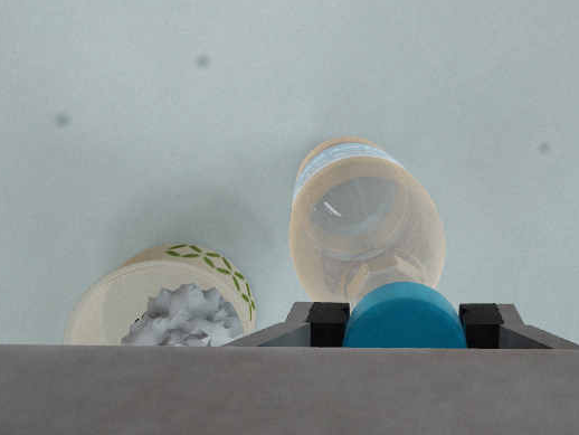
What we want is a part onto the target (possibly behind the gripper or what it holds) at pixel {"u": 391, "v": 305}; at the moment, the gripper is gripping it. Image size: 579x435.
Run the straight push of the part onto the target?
No. Tilt the part's tail end 7.4 deg to the right and 3.9 deg away from the viewer, pivoting on its leading end. Then push it straight on.
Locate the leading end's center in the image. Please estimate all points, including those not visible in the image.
(404, 336)
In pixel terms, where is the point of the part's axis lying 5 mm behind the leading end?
(404, 344)
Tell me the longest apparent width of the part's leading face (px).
117 px
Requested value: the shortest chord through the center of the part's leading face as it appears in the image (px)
111 px
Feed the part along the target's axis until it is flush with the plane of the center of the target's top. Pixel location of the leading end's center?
(392, 305)
